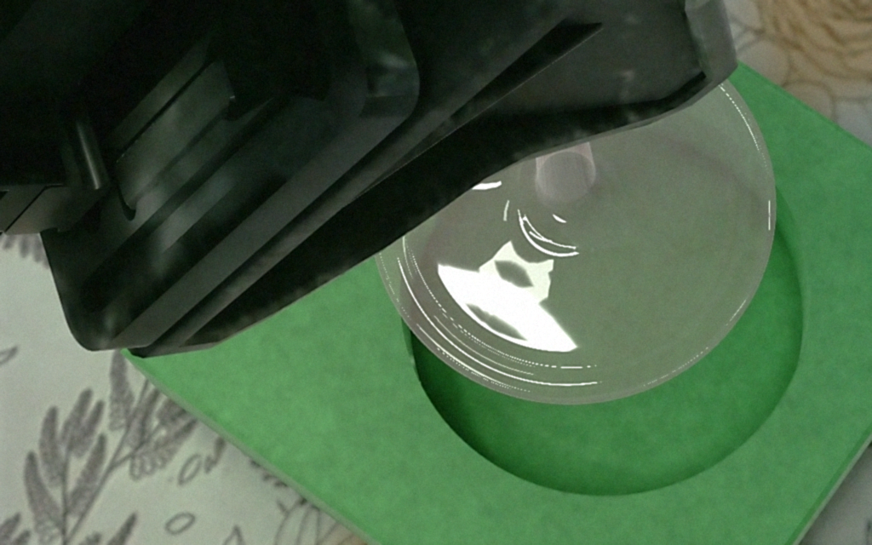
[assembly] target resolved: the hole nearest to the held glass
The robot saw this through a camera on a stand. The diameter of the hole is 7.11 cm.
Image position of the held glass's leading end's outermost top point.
(568, 16)
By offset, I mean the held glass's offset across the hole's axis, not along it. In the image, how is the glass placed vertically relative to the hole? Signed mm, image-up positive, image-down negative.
+13.4 mm
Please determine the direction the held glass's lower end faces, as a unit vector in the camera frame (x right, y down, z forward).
[0.09, 0.25, 0.96]
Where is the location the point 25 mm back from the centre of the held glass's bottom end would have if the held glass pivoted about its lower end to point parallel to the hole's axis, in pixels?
(567, 166)
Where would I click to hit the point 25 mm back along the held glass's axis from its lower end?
(565, 165)
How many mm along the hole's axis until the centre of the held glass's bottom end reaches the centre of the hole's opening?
Hard to tell when looking along the axis: about 0 to 19 mm. A side view would settle it.
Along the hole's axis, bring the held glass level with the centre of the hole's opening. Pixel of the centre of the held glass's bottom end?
(572, 218)
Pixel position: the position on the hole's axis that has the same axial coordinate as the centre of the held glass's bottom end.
(603, 282)
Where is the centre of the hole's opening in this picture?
(603, 292)
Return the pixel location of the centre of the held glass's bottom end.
(571, 207)
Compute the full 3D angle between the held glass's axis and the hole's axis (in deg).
1°
